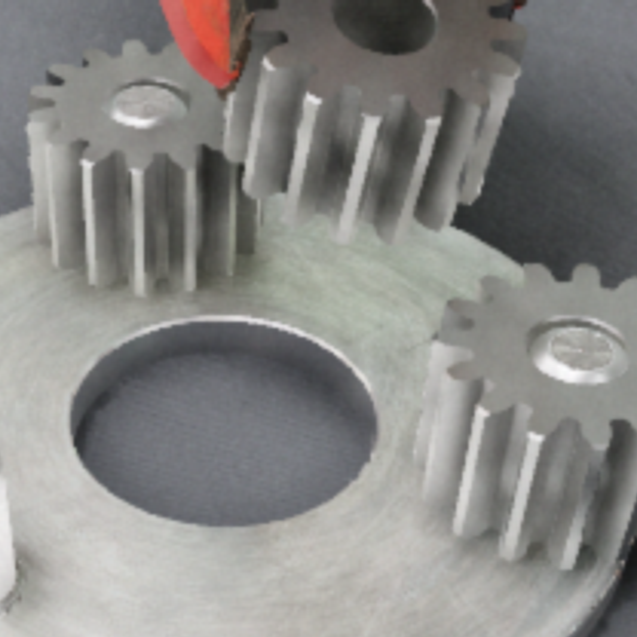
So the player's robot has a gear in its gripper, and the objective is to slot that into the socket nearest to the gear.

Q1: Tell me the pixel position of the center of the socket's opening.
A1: (223, 414)
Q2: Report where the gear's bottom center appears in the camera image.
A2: (353, 147)
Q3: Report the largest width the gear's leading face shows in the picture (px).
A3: 264 px
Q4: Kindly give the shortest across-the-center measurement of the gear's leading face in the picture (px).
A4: 189 px
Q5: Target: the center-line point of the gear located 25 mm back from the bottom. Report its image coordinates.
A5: (385, 17)
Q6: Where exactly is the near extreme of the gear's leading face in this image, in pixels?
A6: (346, 247)
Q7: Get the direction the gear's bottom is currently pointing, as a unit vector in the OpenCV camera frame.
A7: [-0.10, 0.46, 0.88]
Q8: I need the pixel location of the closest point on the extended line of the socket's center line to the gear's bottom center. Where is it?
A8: (227, 251)
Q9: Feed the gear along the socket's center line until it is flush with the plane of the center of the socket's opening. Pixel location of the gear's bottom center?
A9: (337, 310)
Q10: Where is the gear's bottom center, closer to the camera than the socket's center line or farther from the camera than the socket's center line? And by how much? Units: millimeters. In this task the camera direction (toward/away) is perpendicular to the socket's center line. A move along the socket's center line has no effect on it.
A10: farther, 29.2 mm
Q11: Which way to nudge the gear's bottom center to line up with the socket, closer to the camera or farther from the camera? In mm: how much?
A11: closer, 29.2 mm
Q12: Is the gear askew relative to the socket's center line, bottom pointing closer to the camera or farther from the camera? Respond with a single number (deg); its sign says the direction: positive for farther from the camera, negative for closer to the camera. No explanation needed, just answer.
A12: 11
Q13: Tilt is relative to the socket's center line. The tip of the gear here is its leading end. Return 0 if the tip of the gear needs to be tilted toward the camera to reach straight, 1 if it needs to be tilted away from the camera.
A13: 0
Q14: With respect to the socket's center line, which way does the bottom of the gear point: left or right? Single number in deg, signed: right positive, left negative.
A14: -6
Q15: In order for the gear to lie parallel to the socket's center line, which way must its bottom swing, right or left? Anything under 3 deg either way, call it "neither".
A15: right
